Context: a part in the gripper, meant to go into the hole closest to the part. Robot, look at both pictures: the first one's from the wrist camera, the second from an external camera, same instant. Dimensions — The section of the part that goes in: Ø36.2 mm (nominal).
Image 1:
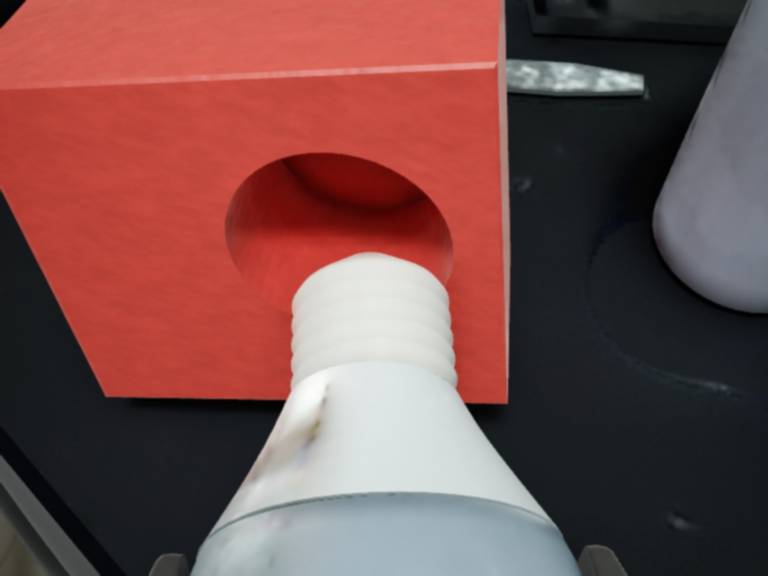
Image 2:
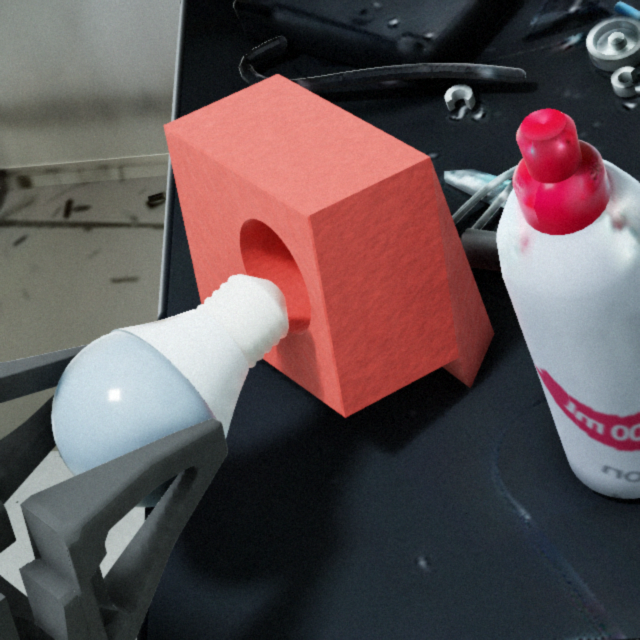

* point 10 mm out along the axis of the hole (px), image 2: (248, 289)
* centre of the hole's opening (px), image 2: (274, 276)
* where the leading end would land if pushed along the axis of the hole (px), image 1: (372, 252)
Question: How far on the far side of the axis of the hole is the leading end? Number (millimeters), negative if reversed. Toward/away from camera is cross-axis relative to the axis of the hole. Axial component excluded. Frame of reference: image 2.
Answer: -4.4
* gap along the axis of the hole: 4.4 mm
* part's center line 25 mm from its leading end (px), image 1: (374, 401)
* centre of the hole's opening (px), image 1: (337, 249)
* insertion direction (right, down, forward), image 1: [0.12, -0.68, 0.72]
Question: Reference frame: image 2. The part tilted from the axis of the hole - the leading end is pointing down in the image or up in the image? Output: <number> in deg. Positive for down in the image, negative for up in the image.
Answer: -15
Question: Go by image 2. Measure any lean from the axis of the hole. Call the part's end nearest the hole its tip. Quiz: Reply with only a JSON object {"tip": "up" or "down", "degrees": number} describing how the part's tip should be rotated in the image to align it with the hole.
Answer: {"tip": "down", "degrees": 15}
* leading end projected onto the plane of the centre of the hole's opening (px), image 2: (285, 286)
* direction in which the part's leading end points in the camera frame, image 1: [-0.05, -0.83, 0.56]
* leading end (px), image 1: (369, 269)
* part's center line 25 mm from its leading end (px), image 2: (219, 342)
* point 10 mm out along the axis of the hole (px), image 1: (328, 288)
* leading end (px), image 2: (274, 291)
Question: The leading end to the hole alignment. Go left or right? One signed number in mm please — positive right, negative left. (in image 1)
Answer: -6.0
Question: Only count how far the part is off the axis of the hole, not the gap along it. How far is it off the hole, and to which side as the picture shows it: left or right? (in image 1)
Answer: 6.0 mm to the right
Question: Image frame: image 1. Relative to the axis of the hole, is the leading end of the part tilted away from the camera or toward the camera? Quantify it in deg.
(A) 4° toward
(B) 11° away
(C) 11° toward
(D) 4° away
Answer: C
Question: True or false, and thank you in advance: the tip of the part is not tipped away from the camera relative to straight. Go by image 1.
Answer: True
